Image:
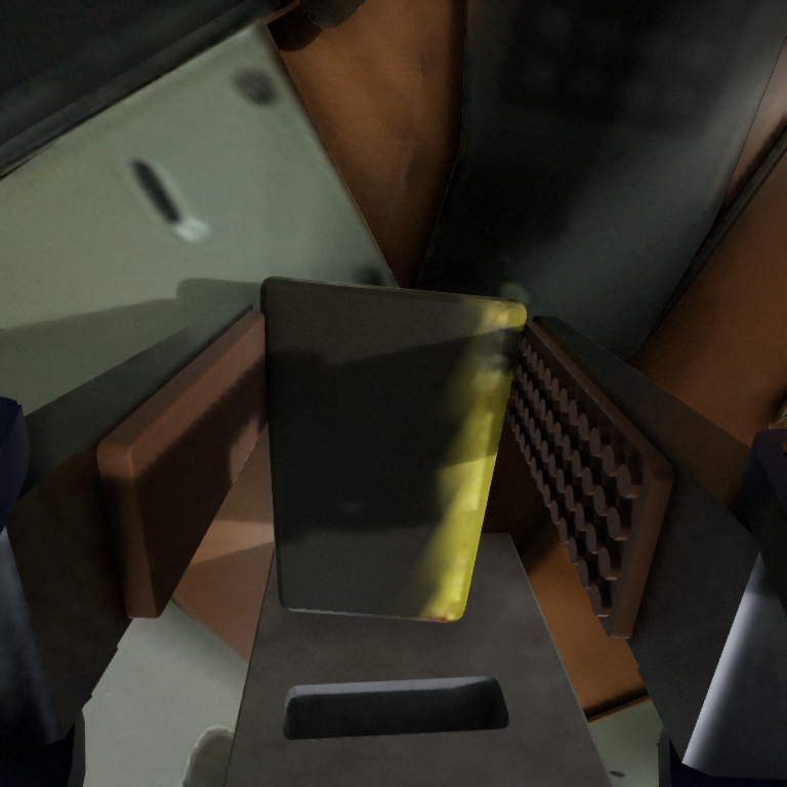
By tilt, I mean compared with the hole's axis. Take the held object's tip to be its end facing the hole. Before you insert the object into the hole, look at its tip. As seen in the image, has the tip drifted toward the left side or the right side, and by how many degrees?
The left side, 4 degrees
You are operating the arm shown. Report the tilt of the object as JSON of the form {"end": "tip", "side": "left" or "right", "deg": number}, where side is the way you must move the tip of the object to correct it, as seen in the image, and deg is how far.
{"end": "tip", "side": "right", "deg": 4}
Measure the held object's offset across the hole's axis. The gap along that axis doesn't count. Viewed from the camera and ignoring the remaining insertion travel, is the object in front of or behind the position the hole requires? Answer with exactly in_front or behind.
behind
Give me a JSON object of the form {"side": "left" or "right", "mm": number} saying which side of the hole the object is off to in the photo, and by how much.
{"side": "left", "mm": 5.2}
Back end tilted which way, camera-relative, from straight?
Away from the camera.
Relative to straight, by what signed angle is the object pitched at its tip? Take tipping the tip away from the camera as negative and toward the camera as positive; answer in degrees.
+10°
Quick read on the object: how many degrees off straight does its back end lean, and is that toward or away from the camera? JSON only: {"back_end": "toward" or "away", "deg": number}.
{"back_end": "away", "deg": 10}
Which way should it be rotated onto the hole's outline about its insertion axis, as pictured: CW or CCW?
CCW
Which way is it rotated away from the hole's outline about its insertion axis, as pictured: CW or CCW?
CW
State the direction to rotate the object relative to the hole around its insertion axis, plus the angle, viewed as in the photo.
counterclockwise, 4°
